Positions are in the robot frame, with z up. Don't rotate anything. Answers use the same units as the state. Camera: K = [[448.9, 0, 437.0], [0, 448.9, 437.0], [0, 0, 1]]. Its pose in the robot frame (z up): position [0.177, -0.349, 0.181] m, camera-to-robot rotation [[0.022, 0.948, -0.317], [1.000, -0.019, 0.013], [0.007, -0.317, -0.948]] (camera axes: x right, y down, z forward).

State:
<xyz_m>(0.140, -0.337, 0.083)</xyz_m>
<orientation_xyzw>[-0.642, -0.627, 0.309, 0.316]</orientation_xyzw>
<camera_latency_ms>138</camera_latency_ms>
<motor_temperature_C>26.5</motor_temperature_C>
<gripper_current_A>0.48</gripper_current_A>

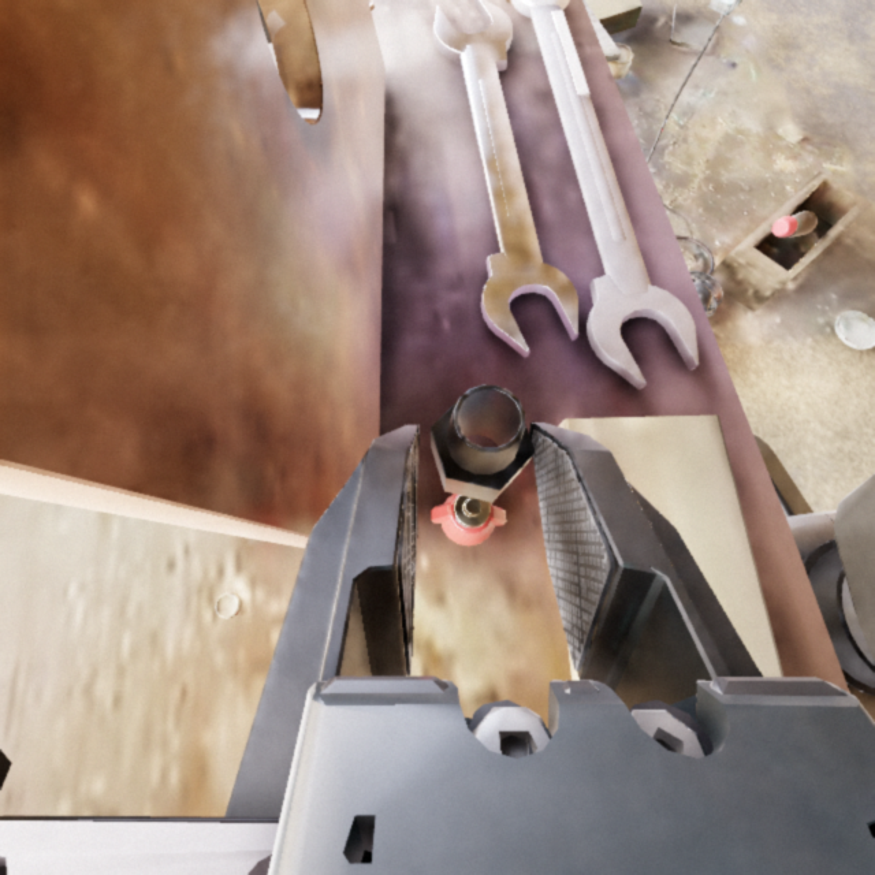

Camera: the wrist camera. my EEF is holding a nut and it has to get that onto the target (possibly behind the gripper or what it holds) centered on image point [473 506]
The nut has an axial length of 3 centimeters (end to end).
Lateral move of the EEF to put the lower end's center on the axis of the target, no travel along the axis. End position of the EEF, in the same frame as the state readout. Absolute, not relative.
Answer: (0.150, -0.337, 0.083)
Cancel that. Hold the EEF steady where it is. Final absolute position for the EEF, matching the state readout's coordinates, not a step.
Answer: (0.140, -0.337, 0.083)
